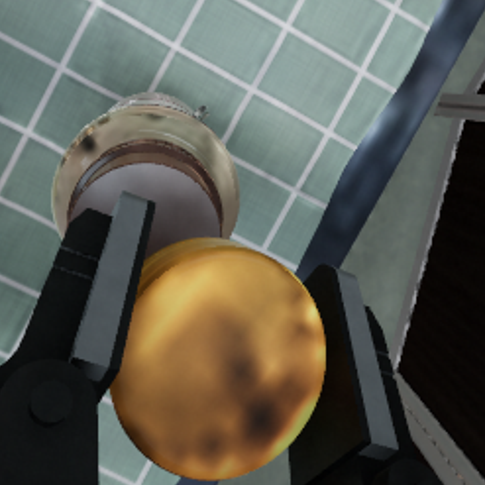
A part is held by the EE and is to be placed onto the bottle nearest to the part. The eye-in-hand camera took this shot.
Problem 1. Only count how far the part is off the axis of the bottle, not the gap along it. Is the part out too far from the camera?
Yes
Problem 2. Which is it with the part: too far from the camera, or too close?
Too far from the camera, 17.0 mm.
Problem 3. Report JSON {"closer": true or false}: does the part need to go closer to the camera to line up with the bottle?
{"closer": true}
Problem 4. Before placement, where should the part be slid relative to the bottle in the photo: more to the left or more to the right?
It should be slid more to the left.
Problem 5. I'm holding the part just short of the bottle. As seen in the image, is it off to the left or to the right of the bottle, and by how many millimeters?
To the right, 11.1 mm
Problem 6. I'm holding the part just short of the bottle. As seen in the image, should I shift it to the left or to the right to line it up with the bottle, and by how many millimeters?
To the left, 11.1 mm
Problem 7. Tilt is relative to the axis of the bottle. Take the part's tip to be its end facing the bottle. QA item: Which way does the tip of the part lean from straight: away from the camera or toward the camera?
The tip leans 11° away from the camera.
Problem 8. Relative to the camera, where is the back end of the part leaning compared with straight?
Toward the camera
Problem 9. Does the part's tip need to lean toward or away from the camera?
It needs to lean toward the camera.
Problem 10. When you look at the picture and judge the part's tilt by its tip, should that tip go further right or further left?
The tip should go further right.
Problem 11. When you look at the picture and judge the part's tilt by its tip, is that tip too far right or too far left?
The tip is too far left.
